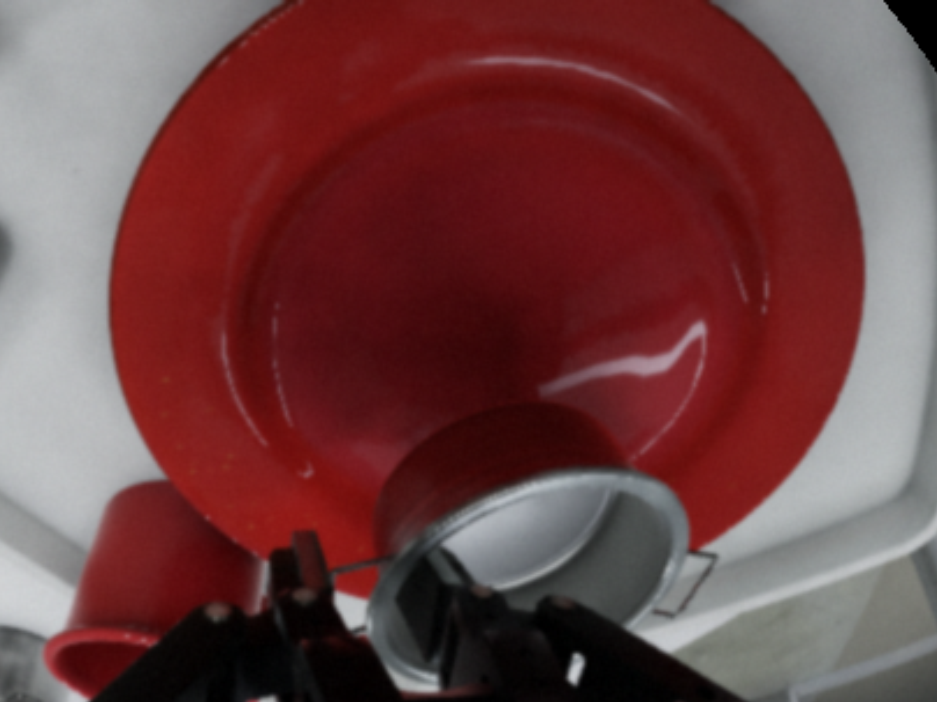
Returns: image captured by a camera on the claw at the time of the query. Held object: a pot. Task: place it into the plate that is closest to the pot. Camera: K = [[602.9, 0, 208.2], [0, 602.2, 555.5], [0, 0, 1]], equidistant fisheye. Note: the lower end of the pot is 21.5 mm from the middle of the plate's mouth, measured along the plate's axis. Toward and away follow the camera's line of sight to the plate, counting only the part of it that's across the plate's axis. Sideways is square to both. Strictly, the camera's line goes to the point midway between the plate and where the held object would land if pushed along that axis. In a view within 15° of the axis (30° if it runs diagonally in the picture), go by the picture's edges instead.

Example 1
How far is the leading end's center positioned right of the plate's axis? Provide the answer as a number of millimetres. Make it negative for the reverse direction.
-22.7
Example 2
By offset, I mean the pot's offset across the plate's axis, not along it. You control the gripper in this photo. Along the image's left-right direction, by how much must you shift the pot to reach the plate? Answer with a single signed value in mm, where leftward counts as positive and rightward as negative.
-22.7 mm
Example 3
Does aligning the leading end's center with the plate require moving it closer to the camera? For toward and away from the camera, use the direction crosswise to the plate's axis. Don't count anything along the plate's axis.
Yes
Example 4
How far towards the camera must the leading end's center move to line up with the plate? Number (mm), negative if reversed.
+27.7
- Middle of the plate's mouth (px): (539, 381)
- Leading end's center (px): (499, 506)
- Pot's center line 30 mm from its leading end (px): (528, 580)
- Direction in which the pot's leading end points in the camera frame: [0.02, -0.76, 0.65]
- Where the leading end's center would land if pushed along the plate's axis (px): (490, 458)
